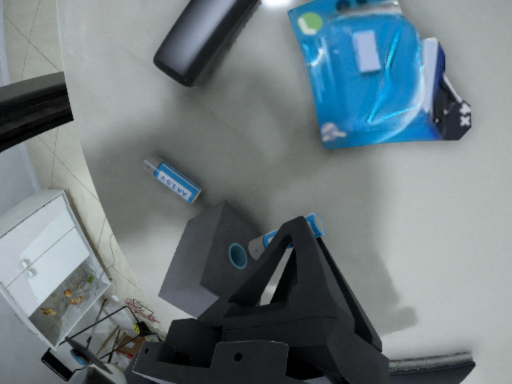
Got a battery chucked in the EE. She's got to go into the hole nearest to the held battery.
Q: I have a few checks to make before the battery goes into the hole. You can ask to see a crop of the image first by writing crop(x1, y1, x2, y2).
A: crop(200, 200, 300, 300)
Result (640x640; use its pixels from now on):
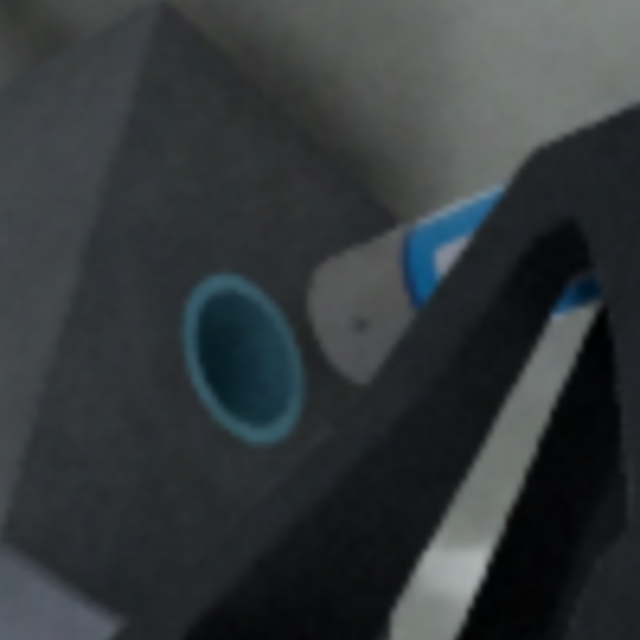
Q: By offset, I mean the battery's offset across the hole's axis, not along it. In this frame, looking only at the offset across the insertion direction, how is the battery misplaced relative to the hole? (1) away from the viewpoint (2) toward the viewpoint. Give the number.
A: 1
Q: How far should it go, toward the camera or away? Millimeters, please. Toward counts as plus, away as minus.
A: +9.4 mm
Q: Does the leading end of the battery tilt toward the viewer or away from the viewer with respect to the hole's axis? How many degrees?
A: Away, 1°
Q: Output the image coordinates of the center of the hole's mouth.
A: (245, 358)
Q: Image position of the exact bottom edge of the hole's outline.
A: (271, 425)
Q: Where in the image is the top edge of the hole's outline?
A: (219, 290)
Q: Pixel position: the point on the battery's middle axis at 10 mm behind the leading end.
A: (417, 296)
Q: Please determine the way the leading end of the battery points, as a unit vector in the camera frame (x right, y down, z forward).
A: [-0.76, 0.42, 0.49]
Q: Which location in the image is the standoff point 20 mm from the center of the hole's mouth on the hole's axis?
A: (401, 298)
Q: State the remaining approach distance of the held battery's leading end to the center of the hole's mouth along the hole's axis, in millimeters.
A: 6.1 mm
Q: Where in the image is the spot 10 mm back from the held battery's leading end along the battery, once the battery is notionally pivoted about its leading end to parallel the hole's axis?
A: (419, 296)
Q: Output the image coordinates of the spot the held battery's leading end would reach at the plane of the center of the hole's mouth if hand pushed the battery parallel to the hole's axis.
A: (298, 343)
